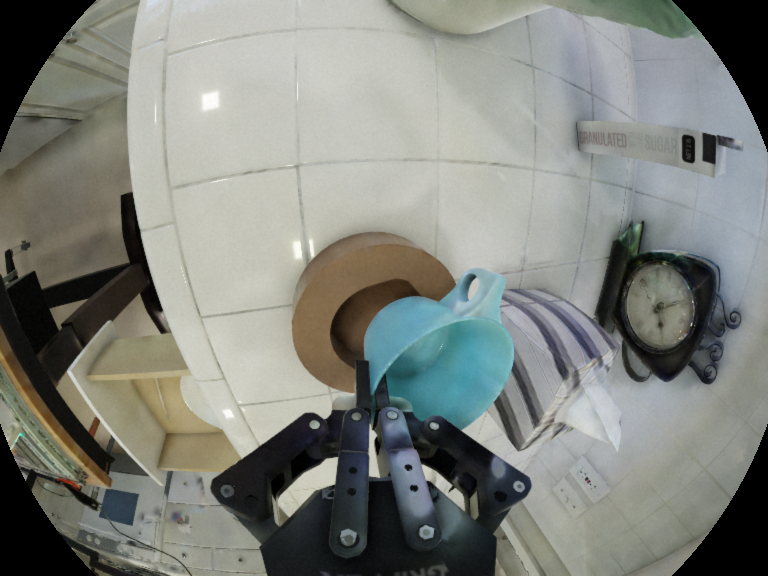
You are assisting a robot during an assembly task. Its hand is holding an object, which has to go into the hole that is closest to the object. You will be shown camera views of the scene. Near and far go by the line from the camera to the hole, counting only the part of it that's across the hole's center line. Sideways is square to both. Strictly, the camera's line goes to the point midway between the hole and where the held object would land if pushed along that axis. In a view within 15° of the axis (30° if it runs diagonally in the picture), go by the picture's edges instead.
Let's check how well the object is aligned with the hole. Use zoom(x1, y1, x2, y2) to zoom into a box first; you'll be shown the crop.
zoom(310, 230, 510, 430)
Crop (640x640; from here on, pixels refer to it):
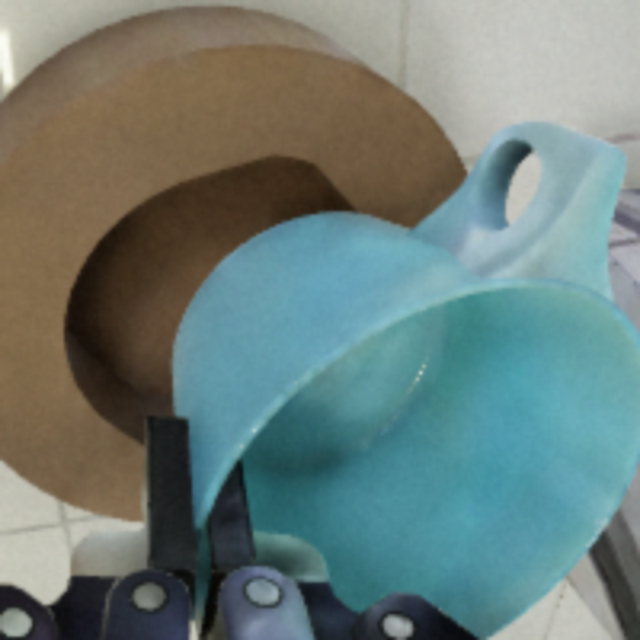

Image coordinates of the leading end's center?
[307, 340]

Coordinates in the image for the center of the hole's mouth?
[231, 322]

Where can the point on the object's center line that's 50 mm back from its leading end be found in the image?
[408, 467]

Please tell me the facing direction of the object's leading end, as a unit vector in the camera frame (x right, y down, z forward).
[-0.33, -0.36, 0.87]

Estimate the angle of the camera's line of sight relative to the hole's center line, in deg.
36.8°

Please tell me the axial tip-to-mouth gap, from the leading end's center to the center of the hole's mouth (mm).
13.9 mm

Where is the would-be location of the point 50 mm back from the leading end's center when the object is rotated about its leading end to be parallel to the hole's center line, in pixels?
[394, 479]

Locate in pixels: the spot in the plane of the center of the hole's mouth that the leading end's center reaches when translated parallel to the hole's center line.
[288, 310]

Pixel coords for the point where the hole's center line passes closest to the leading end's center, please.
[248, 354]

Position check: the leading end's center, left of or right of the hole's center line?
Right

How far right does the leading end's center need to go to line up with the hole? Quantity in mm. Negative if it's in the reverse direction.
-13.8

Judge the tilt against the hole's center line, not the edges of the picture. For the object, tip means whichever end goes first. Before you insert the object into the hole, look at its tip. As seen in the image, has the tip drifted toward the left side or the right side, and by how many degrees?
The left side, 4.1 degrees

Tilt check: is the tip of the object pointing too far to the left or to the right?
left

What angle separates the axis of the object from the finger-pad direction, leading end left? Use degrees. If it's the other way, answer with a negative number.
14.1
